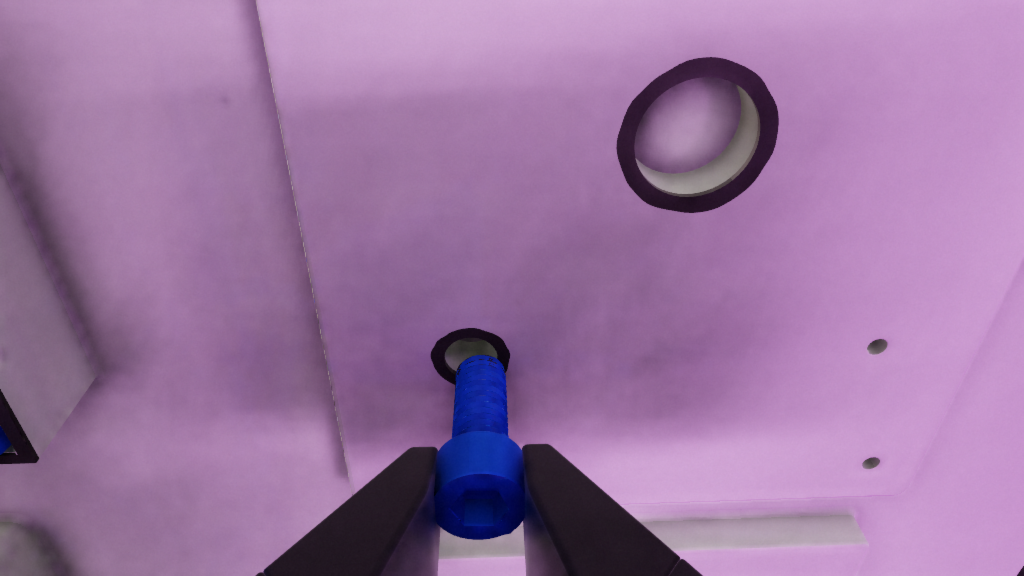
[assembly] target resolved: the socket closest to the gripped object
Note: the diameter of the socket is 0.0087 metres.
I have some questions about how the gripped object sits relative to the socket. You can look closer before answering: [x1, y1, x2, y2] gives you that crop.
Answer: [330, 270, 590, 530]
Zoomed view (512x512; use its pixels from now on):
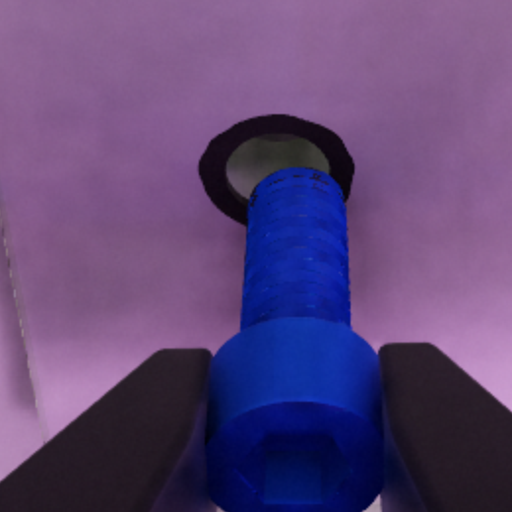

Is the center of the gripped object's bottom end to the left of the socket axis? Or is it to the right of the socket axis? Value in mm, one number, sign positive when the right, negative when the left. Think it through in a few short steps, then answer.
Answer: Leading end at [296, 205], socket at [277, 174]
Gap along the axis ≈ 1.1 mm
Pushed straight in, it lands at [296, 197]
Its miss has a component of 19.1 px to the right
Scale that way ≈ 11.83 px/mm
Offset = 19.1 / 11.83 = 1.6 mm
Answer: 1.6

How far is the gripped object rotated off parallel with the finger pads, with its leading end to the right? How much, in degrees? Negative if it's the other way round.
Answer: -1

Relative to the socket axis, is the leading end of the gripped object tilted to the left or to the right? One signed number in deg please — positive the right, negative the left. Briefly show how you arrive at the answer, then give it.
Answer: Leading end at [296, 205]
20 mm back along its center line: [301, 380]
If it were straight, that would be at [298, 389]
The difference has a component of 3.5 px to the right
At about 13.91 px/mm, that's 3.5 / 13.91 = 0.3 mm
Its rear end leans asin(0.3 / 20) = 1° that way, so its leading end points to the left
Answer: -1

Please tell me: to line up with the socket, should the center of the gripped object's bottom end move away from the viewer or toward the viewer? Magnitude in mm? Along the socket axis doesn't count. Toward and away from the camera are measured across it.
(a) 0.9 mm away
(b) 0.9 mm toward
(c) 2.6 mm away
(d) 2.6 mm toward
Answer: d

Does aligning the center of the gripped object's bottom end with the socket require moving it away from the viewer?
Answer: no

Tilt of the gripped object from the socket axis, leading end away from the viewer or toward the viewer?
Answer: away

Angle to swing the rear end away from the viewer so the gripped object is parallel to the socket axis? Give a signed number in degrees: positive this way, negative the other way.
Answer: 3
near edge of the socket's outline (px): [277, 132]
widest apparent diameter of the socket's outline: 105 px
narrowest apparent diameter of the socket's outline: 80 px
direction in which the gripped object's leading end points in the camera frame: [-0.06, -0.52, 0.85]
